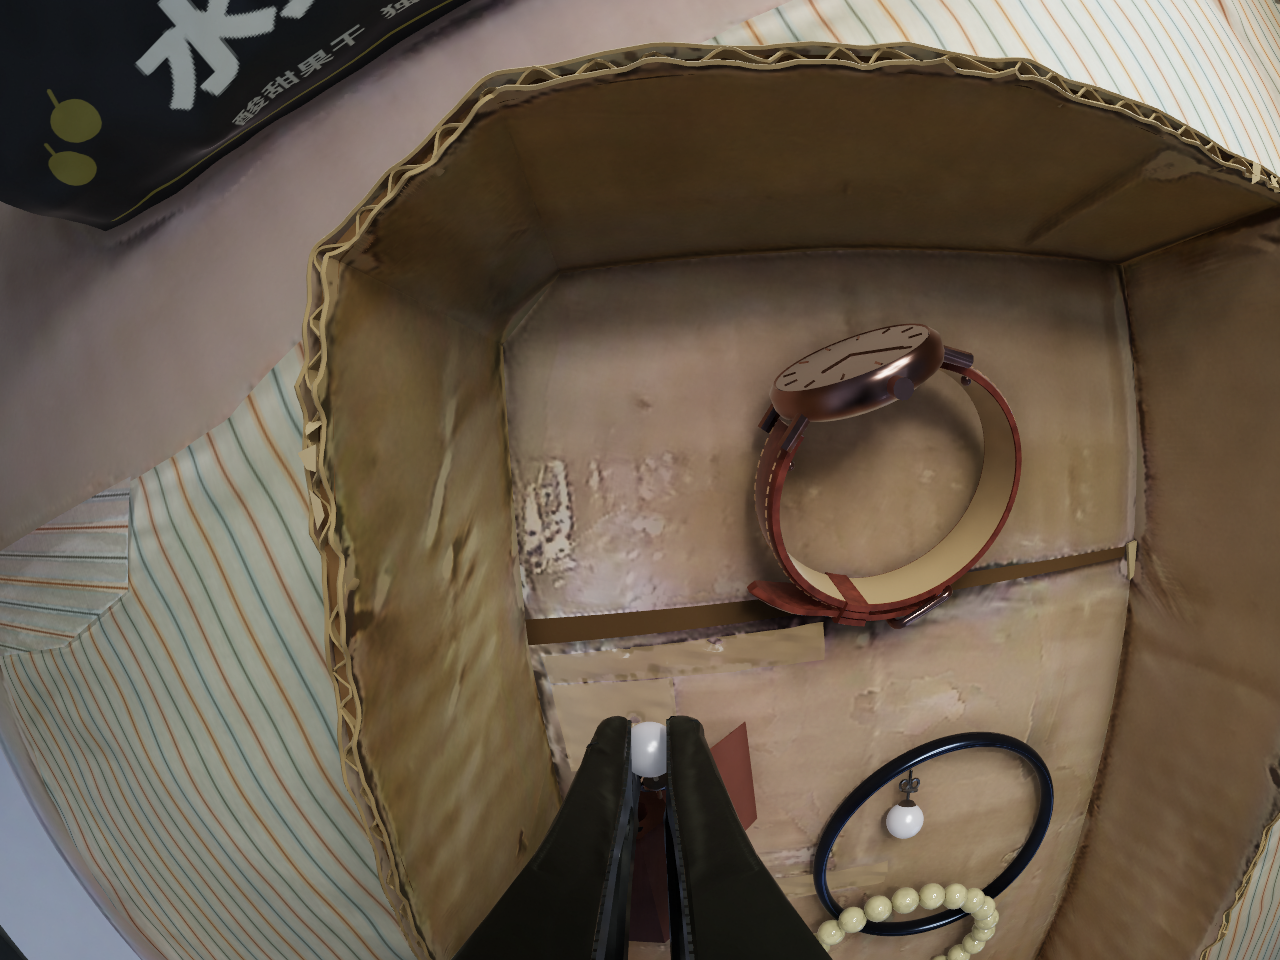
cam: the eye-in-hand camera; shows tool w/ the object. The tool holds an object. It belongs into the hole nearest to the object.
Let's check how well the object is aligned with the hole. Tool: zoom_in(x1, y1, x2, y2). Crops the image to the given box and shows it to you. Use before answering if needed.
zoom_in(560, 660, 780, 880)
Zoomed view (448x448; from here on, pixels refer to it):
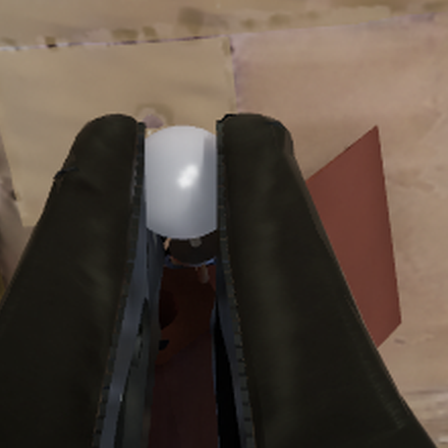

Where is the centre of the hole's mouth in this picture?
(134, 312)

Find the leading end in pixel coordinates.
(204, 281)

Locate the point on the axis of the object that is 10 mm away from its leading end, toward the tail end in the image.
(188, 209)

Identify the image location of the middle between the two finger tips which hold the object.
(183, 162)

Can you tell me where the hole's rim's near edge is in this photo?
(138, 338)

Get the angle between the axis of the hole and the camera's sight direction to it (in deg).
54.1

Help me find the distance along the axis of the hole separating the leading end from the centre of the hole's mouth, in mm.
3.5

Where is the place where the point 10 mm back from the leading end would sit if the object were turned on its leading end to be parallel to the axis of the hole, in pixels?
(185, 189)

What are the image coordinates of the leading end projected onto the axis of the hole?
(127, 282)

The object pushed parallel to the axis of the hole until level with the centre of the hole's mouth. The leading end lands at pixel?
(210, 311)

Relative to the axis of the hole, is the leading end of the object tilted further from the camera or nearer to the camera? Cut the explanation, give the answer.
Further

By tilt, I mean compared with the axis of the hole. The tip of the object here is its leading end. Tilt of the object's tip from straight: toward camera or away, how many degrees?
Away, 16.4°

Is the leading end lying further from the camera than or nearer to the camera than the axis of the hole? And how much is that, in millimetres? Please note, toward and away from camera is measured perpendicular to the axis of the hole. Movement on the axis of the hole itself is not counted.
2.3 mm nearer

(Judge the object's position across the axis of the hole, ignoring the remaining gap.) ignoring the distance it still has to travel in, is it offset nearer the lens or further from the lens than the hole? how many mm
nearer the lens, 2.3 mm
